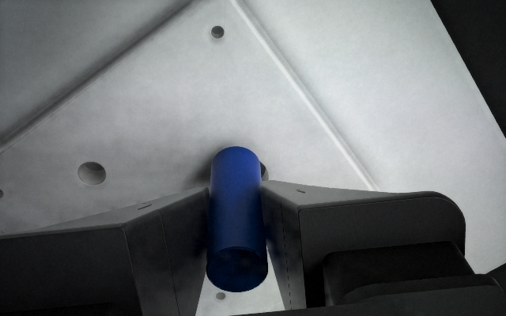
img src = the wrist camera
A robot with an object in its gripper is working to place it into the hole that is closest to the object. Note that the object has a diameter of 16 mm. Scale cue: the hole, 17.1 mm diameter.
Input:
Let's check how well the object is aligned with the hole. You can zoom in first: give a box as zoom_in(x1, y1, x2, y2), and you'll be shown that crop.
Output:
zoom_in(110, 80, 340, 310)
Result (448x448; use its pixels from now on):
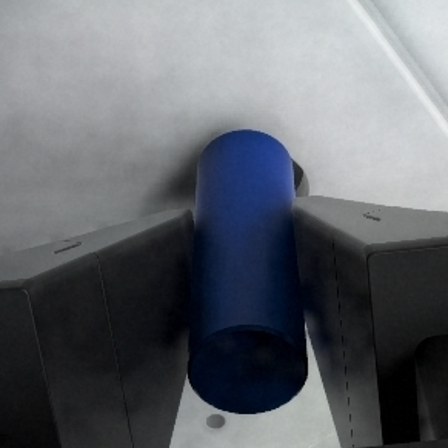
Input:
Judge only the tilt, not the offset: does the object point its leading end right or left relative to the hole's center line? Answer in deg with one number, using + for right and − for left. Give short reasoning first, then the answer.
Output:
Leading end at (245, 168)
30 mm back along its center line: (246, 281)
If it were straight, that would be at (256, 274)
The difference has a component of 11.0 px left
At about 6.87 px/mm, that's 11.0 / 6.87 = 1.6 mm
Its back end leans asin(1.6 / 30) = 3° that way, so its leading end points right
Answer: 3
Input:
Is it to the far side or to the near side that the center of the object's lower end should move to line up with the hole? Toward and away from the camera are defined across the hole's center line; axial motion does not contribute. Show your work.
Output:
Leading end at (245, 168), hole at (258, 193)
Gap along the axis ≈ 2.3 mm
Pushed straight in, it lands at (244, 161)
Its miss has a component of 32.5 px to the near side
Scale that way ≈ 4.99 px/mm
Offset = 32.5 / 4.99 = 6.5 mm
Answer: Far side
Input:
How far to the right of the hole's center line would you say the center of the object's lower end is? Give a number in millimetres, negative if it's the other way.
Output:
-1.7
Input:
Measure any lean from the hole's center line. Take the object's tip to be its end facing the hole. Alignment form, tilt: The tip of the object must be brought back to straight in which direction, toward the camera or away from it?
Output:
The tip must be brought back 2° away from the camera.
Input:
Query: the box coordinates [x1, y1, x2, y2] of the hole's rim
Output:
[209, 150, 307, 234]
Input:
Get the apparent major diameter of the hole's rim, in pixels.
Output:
99 px
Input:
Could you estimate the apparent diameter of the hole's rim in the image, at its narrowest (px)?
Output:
84 px
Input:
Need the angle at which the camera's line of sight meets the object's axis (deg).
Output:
33 degrees
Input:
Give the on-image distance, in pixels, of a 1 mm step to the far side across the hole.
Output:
4.9
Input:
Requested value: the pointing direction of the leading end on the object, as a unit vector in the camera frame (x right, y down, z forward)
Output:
[-0.03, -0.54, 0.84]
